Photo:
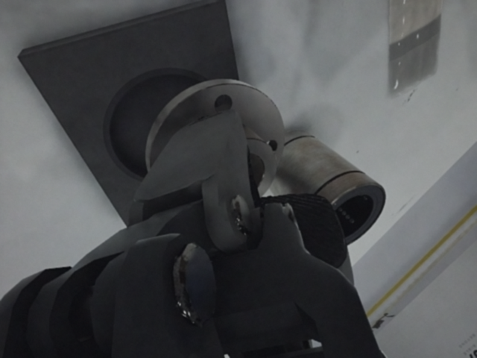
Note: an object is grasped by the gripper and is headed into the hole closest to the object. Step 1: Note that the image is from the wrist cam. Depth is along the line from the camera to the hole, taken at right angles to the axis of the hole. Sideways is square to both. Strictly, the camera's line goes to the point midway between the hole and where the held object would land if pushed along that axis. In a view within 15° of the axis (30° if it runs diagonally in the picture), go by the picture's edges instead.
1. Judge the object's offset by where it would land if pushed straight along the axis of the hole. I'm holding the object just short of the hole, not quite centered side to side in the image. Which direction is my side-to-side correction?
Leftward.
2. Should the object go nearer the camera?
No
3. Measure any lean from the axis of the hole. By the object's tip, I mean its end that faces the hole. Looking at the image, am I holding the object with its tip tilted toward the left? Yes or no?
Yes
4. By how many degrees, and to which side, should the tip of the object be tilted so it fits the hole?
3° to the right
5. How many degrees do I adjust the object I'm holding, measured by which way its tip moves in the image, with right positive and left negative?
3°
